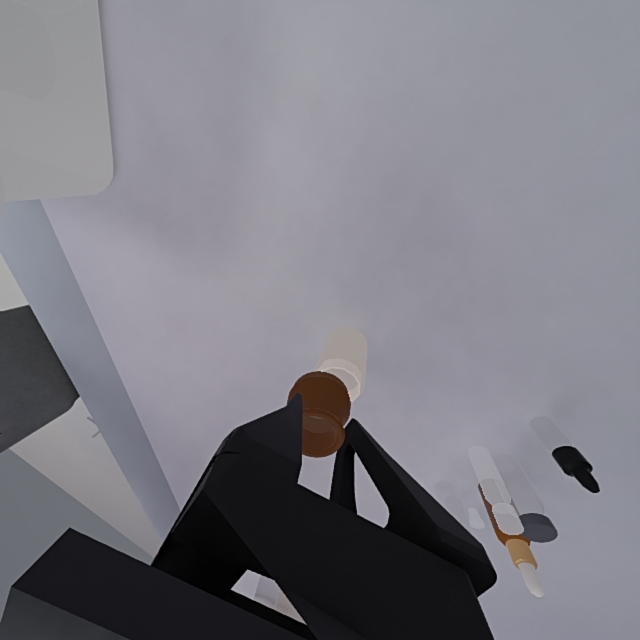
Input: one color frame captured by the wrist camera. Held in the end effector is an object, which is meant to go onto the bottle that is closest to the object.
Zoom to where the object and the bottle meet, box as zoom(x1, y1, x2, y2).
zoom(250, 330, 390, 470)
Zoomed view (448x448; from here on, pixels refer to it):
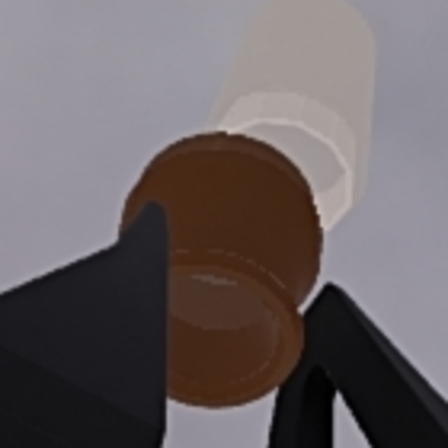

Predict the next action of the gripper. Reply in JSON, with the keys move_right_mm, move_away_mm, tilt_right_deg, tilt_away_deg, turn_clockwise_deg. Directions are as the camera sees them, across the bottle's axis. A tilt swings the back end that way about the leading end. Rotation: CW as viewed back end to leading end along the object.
{"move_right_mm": 9.7, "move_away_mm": 2.8, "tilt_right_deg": -6, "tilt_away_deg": 5, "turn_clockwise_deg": 0}

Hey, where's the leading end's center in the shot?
(224, 211)

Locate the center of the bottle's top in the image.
(278, 180)

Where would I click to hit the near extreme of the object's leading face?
(243, 134)

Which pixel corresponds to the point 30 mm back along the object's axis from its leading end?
(207, 321)

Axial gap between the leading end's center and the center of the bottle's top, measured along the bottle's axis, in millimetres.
18.1 mm

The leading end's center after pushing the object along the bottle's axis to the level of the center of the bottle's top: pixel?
(240, 158)

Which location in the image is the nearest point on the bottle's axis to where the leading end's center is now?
(265, 235)
